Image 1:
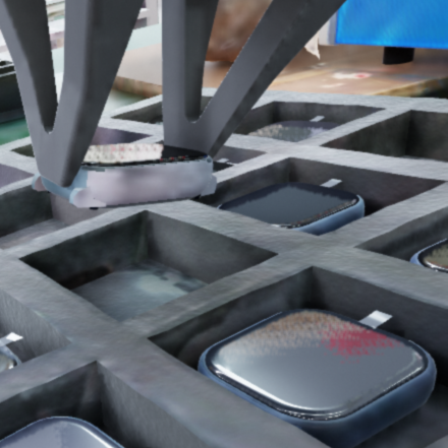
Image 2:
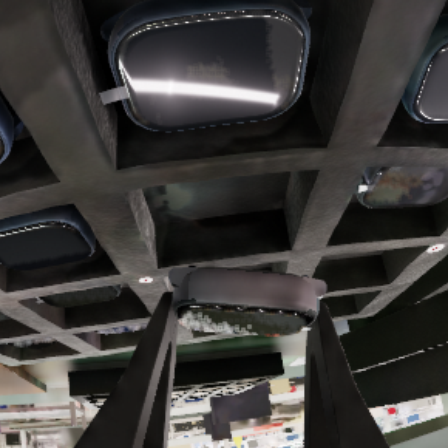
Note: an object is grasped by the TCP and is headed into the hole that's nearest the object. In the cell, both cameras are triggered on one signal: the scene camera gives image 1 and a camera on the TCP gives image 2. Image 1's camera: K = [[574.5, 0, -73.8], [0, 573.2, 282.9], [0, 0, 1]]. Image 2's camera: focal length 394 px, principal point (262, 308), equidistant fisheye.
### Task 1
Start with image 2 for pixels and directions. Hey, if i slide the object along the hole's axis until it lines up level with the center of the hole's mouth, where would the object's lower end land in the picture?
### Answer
(235, 223)
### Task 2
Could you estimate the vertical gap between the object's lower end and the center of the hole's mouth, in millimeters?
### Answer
22 mm
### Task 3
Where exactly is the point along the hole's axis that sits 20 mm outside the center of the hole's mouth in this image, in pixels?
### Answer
(231, 277)
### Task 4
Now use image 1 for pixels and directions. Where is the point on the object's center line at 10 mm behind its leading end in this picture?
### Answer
(122, 165)
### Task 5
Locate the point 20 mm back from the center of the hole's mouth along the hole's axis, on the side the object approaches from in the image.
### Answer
(131, 200)
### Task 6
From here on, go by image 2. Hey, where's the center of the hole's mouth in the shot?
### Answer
(223, 225)
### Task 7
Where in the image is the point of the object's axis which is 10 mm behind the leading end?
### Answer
(243, 311)
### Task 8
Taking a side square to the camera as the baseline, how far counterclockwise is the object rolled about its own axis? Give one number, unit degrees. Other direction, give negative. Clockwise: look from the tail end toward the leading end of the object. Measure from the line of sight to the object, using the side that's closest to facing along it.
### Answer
-5
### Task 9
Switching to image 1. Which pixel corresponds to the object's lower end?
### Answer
(120, 197)
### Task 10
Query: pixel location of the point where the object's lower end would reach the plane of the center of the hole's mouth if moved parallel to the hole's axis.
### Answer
(124, 261)
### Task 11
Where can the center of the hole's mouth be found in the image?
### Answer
(135, 257)
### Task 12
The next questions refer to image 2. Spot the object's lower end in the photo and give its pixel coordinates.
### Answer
(245, 282)
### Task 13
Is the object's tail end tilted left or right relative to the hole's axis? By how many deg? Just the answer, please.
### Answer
left, 12 degrees
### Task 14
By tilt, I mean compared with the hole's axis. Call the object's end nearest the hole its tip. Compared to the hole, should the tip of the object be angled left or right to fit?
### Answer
Left.
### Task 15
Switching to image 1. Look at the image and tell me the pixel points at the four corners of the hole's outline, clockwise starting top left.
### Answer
(15, 258), (146, 209), (282, 254), (120, 323)
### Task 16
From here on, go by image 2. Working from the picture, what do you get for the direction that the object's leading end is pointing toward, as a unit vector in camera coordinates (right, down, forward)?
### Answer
[0.04, -0.96, 0.27]
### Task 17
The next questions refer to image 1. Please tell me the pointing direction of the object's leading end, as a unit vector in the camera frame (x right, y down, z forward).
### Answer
[0.03, 0.93, 0.35]
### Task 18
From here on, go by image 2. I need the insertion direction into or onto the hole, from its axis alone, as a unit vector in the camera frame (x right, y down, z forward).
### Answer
[-0.16, -0.95, 0.27]
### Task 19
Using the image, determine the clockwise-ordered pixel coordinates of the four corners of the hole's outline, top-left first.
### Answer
(122, 190), (320, 168), (291, 250), (156, 268)
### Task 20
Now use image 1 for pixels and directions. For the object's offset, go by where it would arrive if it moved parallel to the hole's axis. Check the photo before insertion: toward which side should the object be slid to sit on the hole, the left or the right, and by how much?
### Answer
The right, 3 mm
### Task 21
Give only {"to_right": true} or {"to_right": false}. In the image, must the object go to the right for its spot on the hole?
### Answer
{"to_right": true}
